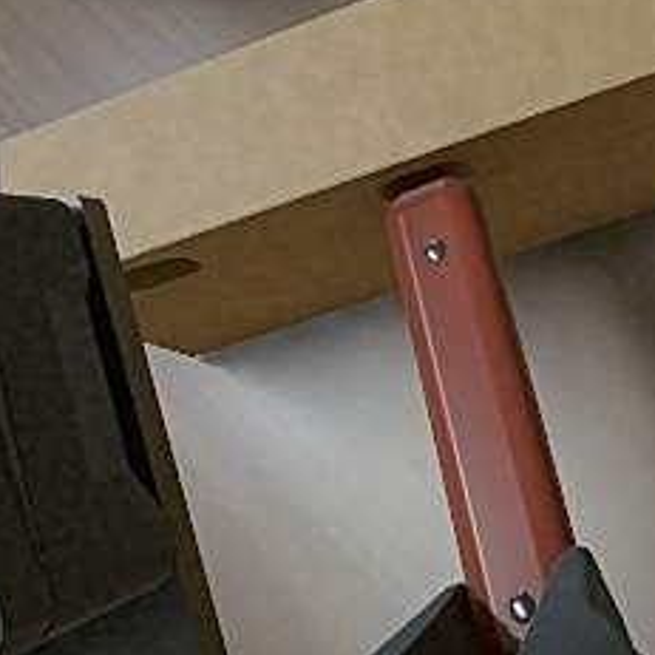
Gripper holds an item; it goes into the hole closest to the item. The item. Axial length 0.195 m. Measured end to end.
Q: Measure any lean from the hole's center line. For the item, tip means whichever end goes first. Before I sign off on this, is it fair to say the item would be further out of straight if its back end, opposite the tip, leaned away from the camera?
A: No
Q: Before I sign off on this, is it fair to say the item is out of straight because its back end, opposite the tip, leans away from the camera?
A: No
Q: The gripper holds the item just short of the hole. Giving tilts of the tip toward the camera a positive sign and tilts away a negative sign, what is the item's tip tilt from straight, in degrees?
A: -6°
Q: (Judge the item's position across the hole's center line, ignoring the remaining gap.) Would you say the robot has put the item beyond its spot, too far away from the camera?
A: No
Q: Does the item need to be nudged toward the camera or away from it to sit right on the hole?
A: Away from it
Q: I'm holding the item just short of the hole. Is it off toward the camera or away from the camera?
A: It's off toward the camera.
